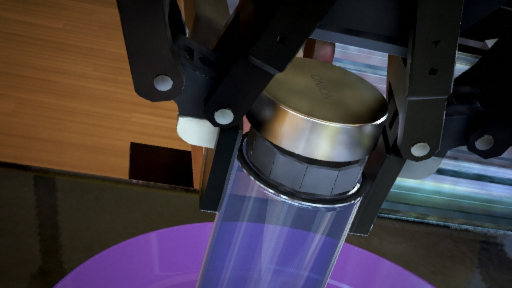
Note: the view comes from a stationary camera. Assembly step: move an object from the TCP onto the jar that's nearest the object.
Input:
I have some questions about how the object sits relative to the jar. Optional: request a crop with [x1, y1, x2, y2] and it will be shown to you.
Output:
[170, 20, 410, 260]
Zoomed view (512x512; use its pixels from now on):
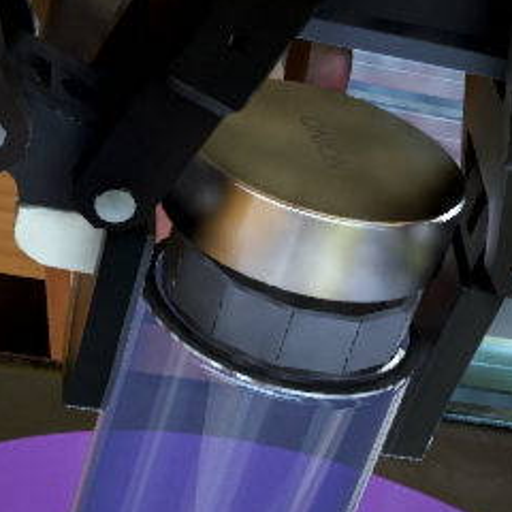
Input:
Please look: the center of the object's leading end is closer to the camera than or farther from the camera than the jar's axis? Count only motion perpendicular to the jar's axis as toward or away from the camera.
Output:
Farther
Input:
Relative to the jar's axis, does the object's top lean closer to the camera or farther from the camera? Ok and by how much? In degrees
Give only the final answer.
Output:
0°
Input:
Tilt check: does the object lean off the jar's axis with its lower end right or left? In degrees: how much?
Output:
1° right
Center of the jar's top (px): [301, 246]
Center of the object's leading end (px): [300, 219]
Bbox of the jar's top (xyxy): [177, 181, 423, 320]
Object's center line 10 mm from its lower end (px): [319, 160]
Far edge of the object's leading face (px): [320, 161]
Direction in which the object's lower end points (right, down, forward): [-0.24, 0.83, 0.50]
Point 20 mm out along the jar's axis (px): [342, 125]
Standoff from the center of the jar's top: 1.5 mm
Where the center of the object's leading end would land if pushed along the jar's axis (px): [297, 227]
